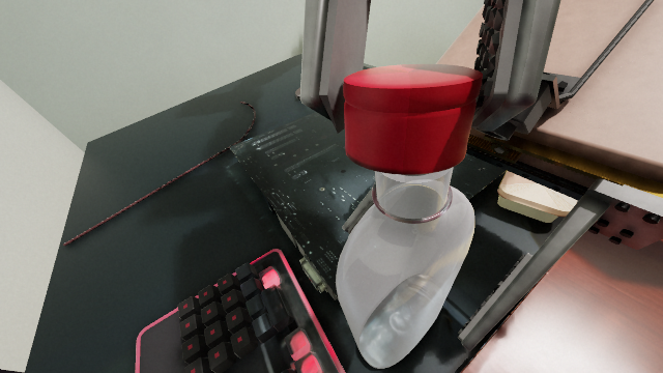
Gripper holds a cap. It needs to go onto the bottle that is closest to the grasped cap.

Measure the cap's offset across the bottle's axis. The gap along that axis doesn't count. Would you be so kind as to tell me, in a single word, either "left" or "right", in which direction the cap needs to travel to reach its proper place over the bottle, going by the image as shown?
right
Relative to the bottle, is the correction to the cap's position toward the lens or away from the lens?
Away from the lens
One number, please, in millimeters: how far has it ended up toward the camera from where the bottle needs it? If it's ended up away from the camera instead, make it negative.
+10.8 mm
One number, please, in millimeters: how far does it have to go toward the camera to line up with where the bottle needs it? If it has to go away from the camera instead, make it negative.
-10.8 mm
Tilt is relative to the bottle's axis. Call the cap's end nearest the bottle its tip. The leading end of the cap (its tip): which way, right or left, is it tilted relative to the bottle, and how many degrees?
Left, 3°
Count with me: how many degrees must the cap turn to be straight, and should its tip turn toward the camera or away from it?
13 degrees, away from the camera.
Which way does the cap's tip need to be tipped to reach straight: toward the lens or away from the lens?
Away from the lens, by 13°.
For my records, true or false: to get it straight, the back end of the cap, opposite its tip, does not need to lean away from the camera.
True
